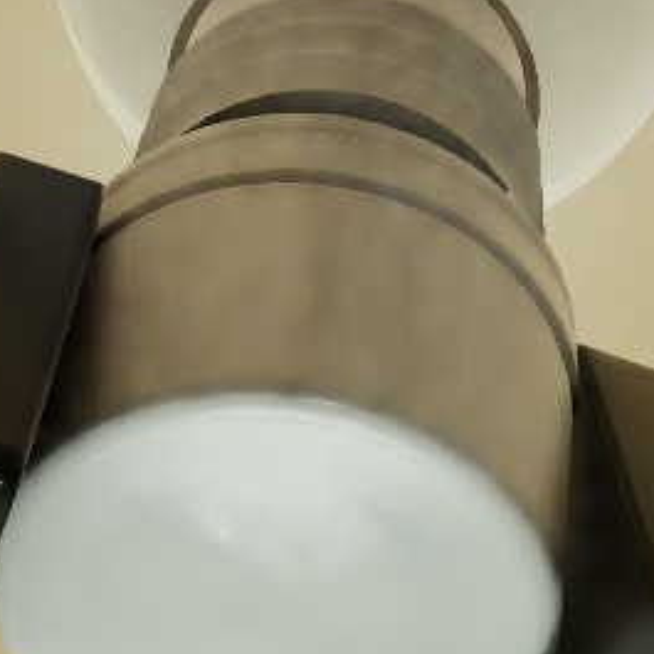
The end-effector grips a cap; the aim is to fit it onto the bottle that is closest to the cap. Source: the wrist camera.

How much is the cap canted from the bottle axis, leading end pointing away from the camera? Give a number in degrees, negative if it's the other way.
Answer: -1

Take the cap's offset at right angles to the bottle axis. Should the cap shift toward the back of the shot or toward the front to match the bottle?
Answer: Toward the front

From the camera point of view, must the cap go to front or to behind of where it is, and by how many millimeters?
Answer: To front, 5 mm

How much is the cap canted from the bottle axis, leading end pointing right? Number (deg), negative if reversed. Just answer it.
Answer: -1

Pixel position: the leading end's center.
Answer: (310, 337)

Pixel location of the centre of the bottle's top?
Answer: (326, 268)

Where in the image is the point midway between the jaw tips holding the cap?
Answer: (284, 403)

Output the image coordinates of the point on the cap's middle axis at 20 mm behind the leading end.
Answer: (277, 574)

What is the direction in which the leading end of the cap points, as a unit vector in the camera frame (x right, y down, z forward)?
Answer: [0.06, -0.45, 0.89]

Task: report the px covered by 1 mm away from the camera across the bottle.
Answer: 13.5

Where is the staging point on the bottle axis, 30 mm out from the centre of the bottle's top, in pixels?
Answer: (267, 642)

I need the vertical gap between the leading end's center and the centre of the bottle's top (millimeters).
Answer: 0 mm

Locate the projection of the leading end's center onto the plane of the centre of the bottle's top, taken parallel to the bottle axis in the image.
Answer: (311, 333)

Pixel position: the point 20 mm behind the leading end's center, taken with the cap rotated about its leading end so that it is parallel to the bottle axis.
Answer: (273, 571)
